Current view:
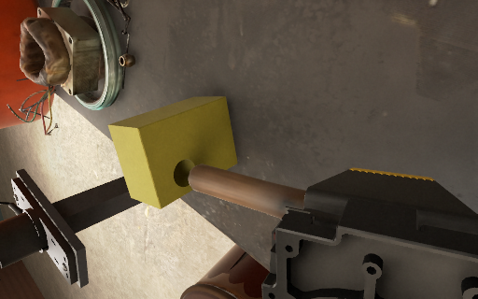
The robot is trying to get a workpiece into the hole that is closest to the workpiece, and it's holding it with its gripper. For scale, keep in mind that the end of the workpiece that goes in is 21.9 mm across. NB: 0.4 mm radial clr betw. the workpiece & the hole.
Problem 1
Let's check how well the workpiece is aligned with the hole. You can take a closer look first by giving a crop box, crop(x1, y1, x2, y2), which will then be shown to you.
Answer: crop(140, 110, 260, 230)
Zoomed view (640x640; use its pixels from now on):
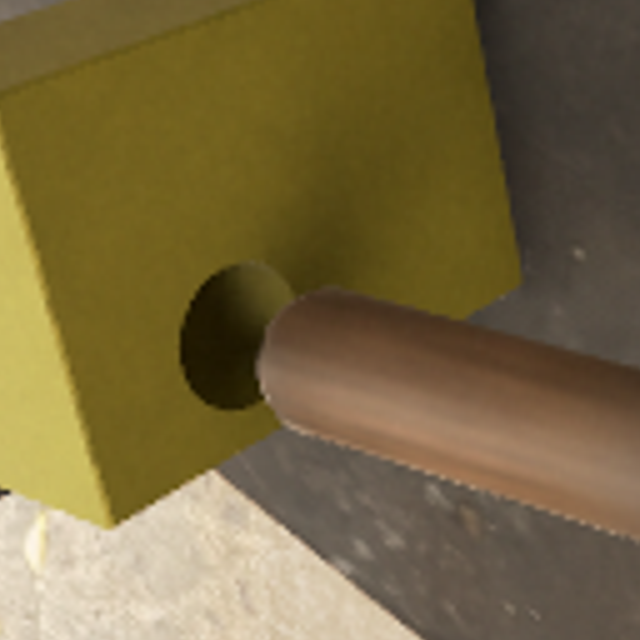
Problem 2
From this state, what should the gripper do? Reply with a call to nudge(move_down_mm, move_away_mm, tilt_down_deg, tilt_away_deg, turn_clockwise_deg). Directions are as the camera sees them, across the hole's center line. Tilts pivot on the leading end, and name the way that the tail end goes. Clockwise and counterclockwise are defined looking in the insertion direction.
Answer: nudge(-0.3, -5.4, -2, -5, 0)
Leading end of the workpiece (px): [297, 352]
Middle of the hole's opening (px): [241, 336]
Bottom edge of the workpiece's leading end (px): [280, 412]
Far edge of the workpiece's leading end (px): [337, 362]
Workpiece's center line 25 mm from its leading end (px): [421, 389]
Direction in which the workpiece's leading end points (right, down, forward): [-0.79, -0.16, 0.60]
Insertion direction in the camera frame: [-0.75, -0.10, 0.66]
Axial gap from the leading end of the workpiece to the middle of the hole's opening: 7 mm
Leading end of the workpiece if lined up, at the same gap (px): [271, 343]
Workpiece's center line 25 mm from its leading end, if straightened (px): [414, 381]
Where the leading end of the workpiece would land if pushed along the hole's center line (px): [267, 345]
